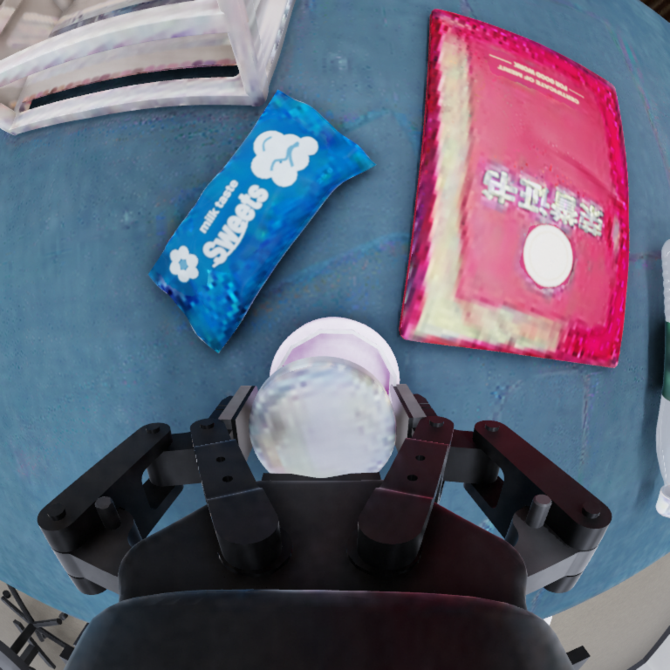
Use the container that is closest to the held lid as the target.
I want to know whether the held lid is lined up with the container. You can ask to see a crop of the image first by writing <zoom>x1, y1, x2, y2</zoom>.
<zoom>160, 270, 440, 550</zoom>
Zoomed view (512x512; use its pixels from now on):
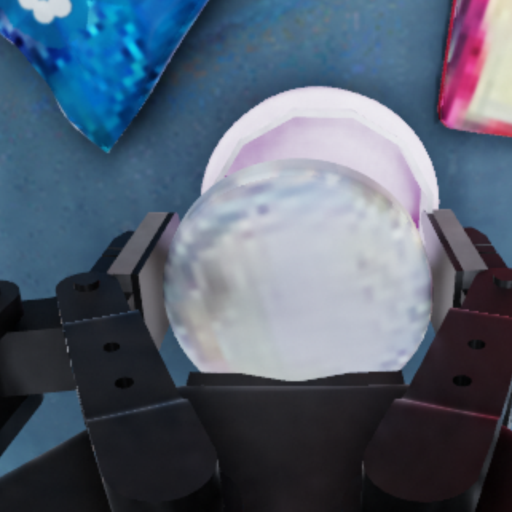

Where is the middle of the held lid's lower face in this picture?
(298, 282)

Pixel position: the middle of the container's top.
(320, 223)

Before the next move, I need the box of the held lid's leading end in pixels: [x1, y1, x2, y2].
[170, 157, 426, 386]

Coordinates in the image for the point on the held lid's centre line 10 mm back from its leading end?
(298, 304)

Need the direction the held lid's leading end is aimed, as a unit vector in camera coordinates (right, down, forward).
[-0.03, -0.22, 0.97]

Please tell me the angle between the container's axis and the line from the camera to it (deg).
16°

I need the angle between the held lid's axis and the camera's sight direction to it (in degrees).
28°

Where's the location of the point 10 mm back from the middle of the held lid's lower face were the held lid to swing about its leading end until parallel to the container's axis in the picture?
(298, 299)

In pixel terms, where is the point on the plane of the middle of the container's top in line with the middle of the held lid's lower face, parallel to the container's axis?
(298, 274)

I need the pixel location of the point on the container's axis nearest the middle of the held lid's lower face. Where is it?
(322, 229)

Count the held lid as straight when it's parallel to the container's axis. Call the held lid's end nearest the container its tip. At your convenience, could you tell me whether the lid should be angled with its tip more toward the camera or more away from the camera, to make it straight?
Away

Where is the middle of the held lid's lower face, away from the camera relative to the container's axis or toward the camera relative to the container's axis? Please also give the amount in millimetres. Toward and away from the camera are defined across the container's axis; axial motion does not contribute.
away, 12 mm
